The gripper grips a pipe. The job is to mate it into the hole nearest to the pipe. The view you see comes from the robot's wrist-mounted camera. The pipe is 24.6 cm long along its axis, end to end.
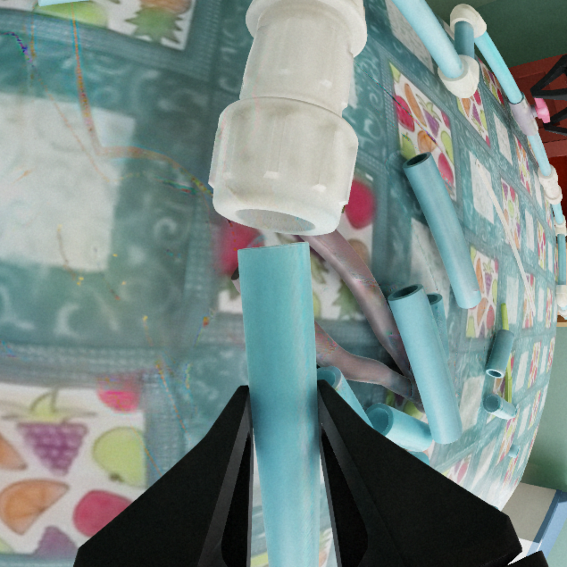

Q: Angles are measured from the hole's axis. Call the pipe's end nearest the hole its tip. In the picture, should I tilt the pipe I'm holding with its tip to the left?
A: No
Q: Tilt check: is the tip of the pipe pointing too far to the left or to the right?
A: left
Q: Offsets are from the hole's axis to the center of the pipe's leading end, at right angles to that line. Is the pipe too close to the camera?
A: No.
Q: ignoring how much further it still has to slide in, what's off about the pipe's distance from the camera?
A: it's too far
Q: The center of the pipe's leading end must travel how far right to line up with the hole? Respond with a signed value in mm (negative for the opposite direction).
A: -1
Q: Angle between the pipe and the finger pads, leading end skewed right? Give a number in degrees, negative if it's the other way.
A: 0
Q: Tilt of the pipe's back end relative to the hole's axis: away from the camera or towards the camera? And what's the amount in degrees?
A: Away, 7°
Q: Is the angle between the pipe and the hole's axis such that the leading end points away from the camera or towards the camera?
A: Towards
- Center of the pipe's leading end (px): (272, 243)
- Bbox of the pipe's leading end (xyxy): [237, 240, 308, 246]
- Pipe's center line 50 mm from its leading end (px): (284, 404)
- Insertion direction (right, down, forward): [0.17, -0.99, 0.01]
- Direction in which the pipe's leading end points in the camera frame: [-0.08, -0.99, -0.11]
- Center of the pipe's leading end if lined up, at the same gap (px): (271, 239)
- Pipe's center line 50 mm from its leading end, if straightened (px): (243, 409)
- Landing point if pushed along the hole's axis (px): (275, 226)
